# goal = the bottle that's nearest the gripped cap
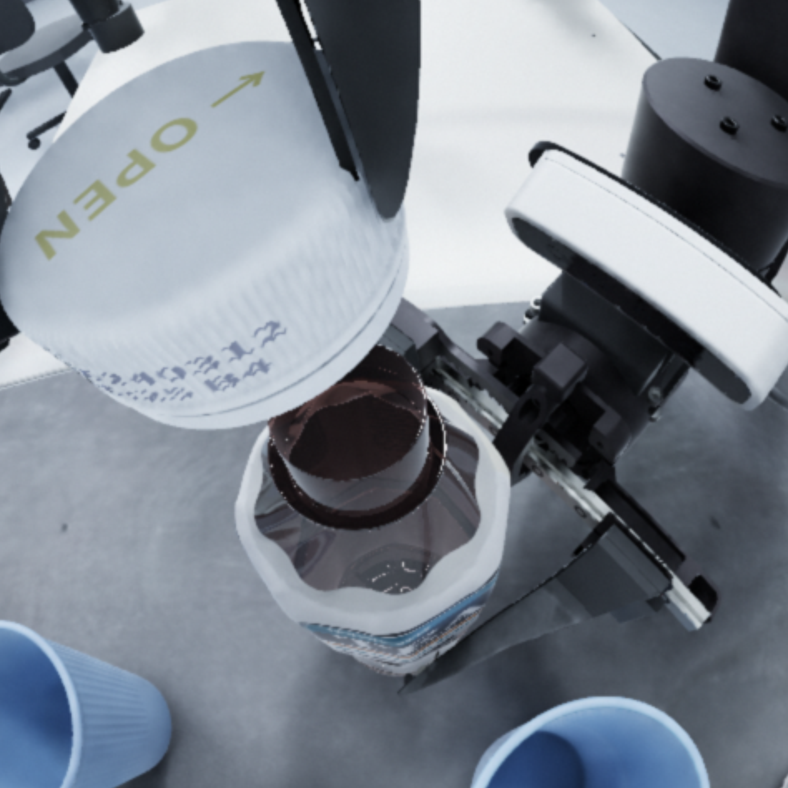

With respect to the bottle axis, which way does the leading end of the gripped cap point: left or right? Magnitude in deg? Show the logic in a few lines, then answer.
Leading end at [238, 273]
10 mm back along its center line: [186, 200]
If it were straight, that would be at [199, 189]
The difference has a component of 15.7 px left
At about 13.43 px/mm, that's 15.7 / 13.43 = 1.2 mm
Its upper end leans asin(1.2 / 10) = 7° that way, so its leading end points right
Final answer: 7 deg right
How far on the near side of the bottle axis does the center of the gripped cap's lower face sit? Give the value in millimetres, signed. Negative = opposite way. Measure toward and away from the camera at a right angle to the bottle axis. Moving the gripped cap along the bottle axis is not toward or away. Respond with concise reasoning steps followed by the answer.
Leading end at [238, 273], bottle at [345, 404]
Gap along the axis ≈ 38.0 mm
Pushed straight on, it lands at [319, 451]
Its miss has a component of 35.5 px to the near side
Scale that way ≈ 5.96 px/mm
Offset = 35.5 / 5.96 = 6.0 mm
Final answer: 6.0
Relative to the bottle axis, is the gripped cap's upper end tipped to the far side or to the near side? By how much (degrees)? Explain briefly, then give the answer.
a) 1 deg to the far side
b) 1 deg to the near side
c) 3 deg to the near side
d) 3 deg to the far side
If it were straight, the gripped cap would be seen about 47° from end-on
It's seen about 44° from end-on
Its upper end leans 47 - 44 = 3° to the near side, so its leading end points to the far side
Final answer: c
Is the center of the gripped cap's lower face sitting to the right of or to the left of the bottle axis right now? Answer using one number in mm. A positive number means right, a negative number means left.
-6.0
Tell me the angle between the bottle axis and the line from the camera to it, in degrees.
31
